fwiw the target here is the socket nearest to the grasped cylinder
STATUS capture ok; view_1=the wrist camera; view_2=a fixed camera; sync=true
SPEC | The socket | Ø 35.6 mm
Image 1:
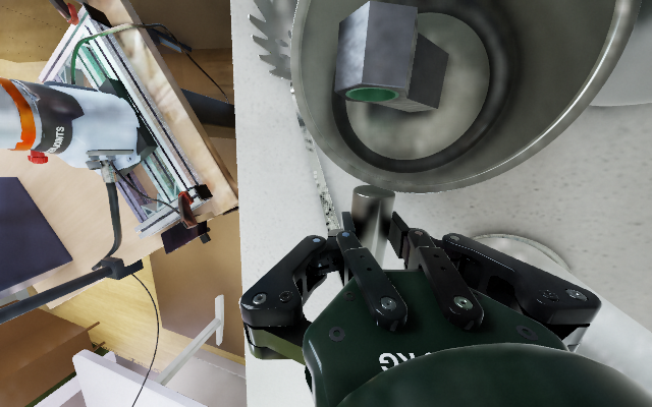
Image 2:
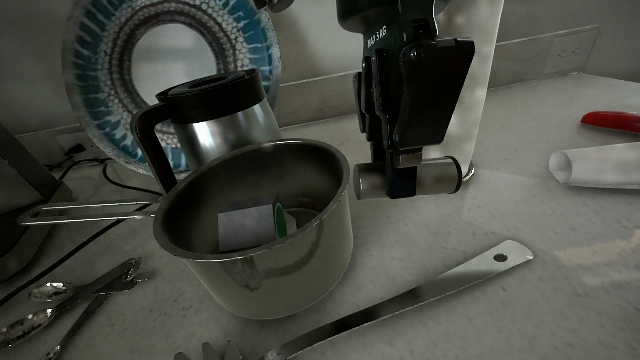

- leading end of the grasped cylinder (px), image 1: (374, 190)
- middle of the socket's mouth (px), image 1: (371, 95)
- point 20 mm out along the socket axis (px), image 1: (368, 122)
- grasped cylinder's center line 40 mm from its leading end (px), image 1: (367, 236)
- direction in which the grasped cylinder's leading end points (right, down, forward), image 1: [0.04, -0.93, -0.37]
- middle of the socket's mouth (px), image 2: (281, 225)
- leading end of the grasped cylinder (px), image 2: (356, 182)
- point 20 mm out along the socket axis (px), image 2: (304, 221)
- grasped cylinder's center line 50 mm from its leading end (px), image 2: (414, 177)
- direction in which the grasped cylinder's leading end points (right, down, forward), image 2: [-1.00, 0.08, -0.02]
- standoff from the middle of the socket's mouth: 69.9 mm
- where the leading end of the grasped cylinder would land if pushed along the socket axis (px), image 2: (275, 196)
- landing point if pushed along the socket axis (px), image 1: (388, 85)
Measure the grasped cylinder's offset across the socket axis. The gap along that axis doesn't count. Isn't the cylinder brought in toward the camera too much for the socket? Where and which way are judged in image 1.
Yes
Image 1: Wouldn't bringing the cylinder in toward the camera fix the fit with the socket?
No
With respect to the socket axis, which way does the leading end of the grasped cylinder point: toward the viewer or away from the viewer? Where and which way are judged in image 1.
toward
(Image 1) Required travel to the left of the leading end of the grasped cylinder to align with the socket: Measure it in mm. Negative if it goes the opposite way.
10.5
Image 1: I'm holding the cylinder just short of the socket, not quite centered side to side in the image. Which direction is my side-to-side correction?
Leftward.
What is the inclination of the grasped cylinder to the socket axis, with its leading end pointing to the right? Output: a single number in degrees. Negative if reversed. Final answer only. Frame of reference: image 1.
0
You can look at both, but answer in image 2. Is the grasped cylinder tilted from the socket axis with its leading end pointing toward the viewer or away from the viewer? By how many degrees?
toward, 4°
